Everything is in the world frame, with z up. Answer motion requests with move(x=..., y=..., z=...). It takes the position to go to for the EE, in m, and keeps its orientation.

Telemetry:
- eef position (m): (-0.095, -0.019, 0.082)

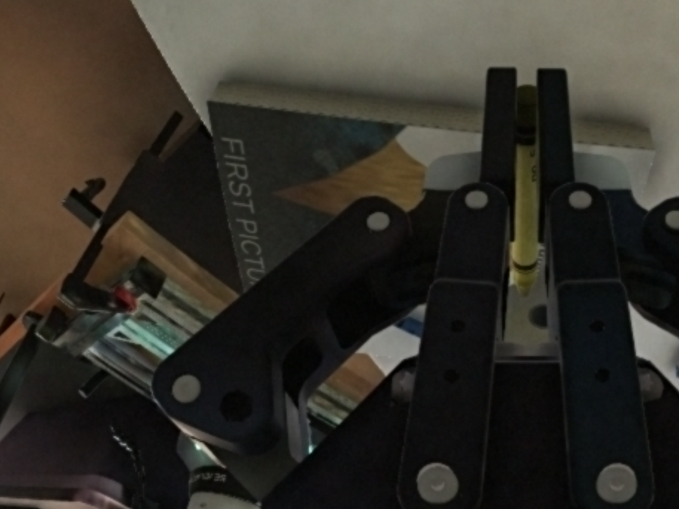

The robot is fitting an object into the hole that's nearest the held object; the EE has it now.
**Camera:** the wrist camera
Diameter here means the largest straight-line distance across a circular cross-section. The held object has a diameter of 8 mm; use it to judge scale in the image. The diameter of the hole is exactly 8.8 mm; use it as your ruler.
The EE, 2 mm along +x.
move(x=-0.093, y=-0.019, z=0.082)
